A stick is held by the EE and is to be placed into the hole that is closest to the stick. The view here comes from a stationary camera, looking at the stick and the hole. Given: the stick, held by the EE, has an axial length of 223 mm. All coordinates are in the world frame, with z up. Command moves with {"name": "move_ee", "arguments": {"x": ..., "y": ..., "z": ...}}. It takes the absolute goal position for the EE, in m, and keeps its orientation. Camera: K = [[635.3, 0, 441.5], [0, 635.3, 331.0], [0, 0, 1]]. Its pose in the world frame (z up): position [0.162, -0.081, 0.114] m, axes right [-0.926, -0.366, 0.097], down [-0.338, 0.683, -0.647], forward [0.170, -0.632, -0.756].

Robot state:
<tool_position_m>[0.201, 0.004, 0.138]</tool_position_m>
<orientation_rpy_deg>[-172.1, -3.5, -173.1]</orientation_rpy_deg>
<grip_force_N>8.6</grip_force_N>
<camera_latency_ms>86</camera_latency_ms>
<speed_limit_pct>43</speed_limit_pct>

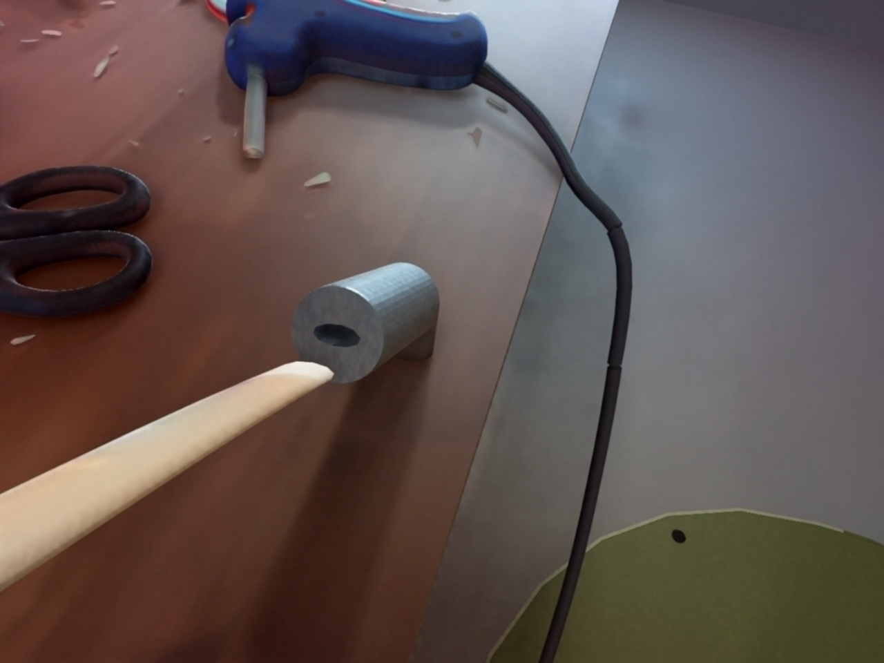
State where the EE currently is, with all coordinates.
[0.201, 0.004, 0.138]
